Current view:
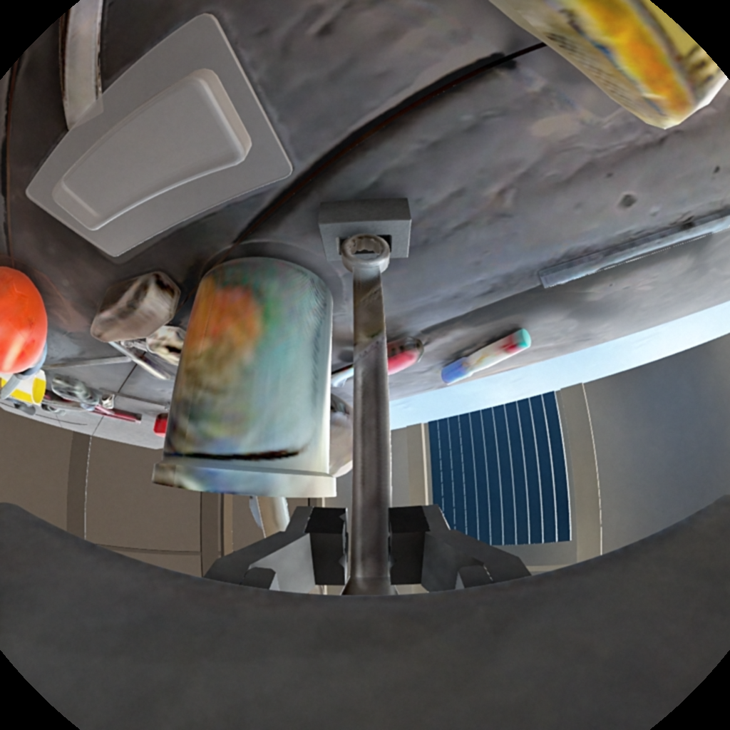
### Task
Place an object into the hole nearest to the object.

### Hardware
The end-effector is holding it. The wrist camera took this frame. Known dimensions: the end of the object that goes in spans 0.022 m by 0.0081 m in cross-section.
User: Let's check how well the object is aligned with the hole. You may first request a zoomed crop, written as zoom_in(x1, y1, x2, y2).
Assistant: zoom_in(250, 160, 450, 360)
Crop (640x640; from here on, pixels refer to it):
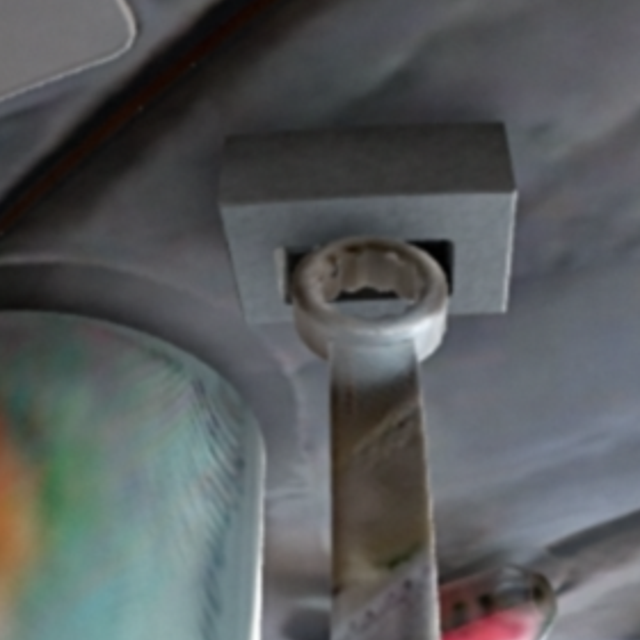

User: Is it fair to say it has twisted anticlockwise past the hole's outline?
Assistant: No

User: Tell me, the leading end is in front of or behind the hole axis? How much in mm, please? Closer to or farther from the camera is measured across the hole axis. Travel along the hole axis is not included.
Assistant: in front, 5.9 mm

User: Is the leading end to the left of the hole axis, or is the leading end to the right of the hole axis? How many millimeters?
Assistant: right, 0.2 mm

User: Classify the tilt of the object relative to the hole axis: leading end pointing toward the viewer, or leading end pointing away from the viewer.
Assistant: away
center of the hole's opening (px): (365, 272)
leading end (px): (366, 254)
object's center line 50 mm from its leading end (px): (369, 520)
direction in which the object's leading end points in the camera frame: [-0.01, -0.88, 0.47]
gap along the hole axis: 1.7 mm
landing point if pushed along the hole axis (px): (366, 246)
